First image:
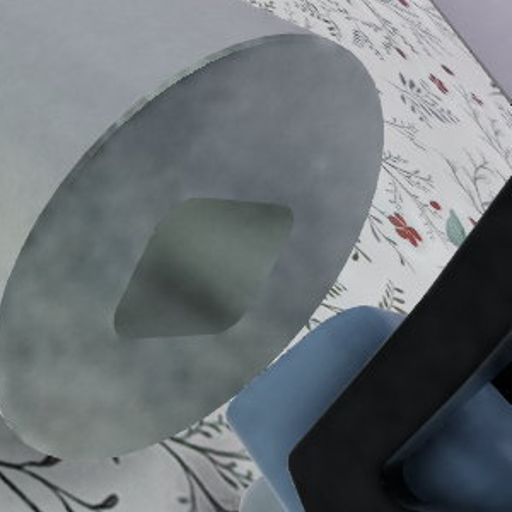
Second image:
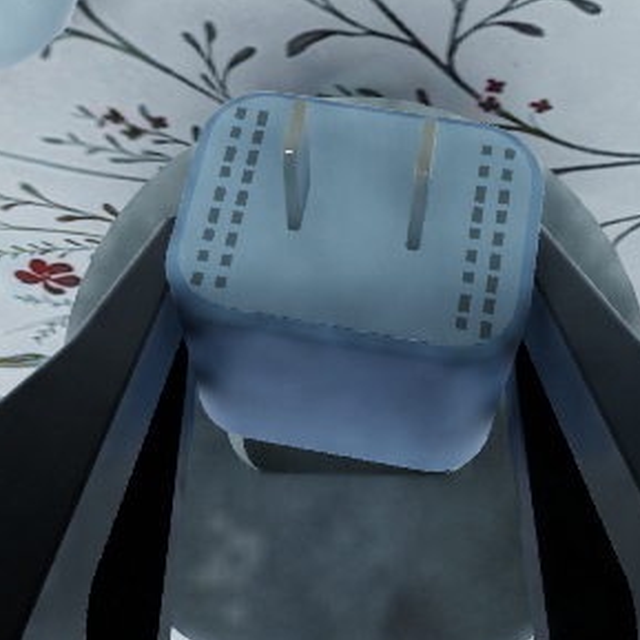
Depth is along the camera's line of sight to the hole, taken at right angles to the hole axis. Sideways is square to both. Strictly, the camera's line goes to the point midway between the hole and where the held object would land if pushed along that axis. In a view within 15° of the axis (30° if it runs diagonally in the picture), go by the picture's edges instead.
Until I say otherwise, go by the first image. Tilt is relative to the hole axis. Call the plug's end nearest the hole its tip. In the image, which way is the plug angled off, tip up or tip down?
Tip up
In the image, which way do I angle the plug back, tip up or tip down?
Tip down
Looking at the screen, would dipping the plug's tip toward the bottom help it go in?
Yes
